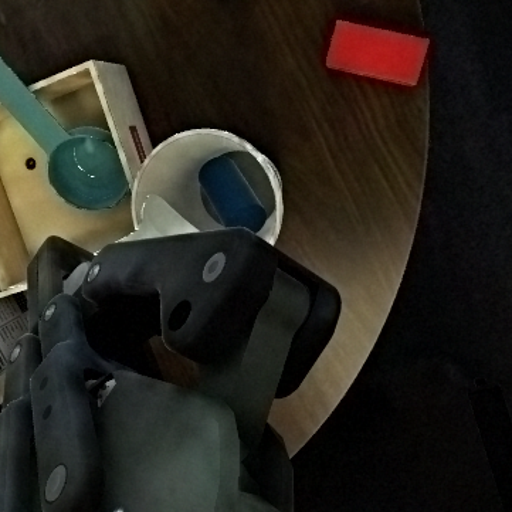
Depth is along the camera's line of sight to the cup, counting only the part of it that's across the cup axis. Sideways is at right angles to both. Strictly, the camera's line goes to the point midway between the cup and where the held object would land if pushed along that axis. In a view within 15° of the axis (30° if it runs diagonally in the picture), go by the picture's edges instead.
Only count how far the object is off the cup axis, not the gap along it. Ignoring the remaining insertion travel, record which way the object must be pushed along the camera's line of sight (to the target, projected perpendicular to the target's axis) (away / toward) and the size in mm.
Away, 4 mm
